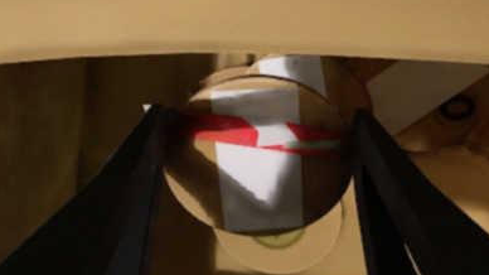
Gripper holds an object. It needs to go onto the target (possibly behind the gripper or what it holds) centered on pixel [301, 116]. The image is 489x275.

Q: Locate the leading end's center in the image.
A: (258, 159)
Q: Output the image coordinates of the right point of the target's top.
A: (374, 123)
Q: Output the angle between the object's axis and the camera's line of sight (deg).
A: 38
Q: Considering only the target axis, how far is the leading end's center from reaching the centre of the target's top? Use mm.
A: 46 mm
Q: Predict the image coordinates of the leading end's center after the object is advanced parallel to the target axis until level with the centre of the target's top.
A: (268, 108)
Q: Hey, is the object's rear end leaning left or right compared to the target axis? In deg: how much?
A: 6 degrees right
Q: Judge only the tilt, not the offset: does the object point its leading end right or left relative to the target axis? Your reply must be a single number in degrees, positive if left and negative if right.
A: 6
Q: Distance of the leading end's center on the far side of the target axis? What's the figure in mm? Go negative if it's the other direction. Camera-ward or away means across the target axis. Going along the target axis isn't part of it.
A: -2
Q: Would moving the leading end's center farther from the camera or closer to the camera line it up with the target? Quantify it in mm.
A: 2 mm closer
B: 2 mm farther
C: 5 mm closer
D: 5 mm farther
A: B
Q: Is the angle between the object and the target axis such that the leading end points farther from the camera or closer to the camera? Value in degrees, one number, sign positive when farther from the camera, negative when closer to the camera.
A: -13
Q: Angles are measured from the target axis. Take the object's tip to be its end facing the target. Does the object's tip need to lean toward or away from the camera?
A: It needs to lean away from the camera.
